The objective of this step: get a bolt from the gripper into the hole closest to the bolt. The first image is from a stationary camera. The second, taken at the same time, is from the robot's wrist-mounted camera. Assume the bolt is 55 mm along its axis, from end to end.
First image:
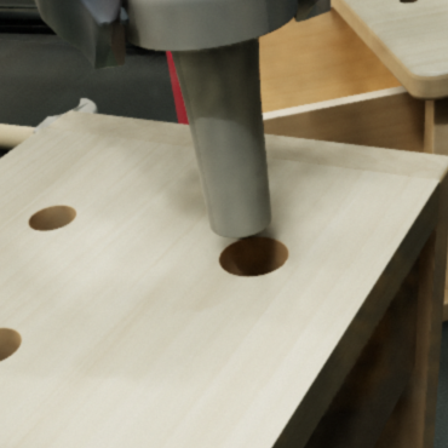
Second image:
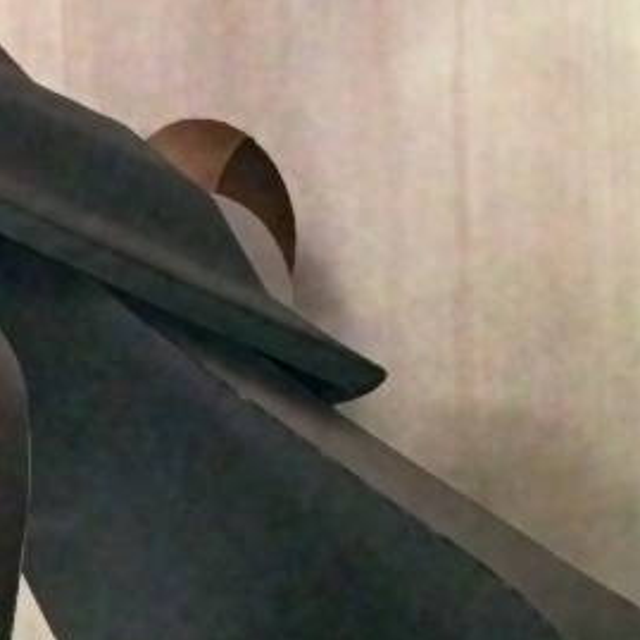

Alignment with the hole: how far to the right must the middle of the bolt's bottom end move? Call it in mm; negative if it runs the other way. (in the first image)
+1.9
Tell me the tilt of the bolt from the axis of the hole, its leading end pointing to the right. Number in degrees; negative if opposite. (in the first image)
+1
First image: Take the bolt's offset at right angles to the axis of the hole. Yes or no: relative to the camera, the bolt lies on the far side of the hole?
Yes
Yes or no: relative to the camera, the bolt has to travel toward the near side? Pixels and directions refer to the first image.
Yes
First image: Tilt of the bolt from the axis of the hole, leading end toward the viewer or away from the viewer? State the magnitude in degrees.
Toward, 1°
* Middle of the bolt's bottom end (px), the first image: (240, 222)
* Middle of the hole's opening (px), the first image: (253, 256)
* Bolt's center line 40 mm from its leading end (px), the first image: (214, 45)
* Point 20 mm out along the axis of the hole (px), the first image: (243, 177)
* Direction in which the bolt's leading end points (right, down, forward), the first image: [0.13, 0.75, 0.64]
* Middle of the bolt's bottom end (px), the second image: (205, 301)
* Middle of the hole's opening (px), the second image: (199, 235)
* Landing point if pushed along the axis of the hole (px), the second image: (256, 295)
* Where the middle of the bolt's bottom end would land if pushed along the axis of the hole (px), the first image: (243, 243)
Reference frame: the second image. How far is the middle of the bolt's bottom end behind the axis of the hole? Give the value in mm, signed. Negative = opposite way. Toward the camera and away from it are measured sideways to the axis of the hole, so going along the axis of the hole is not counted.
-4.3
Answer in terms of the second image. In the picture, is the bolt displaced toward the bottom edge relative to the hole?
Yes
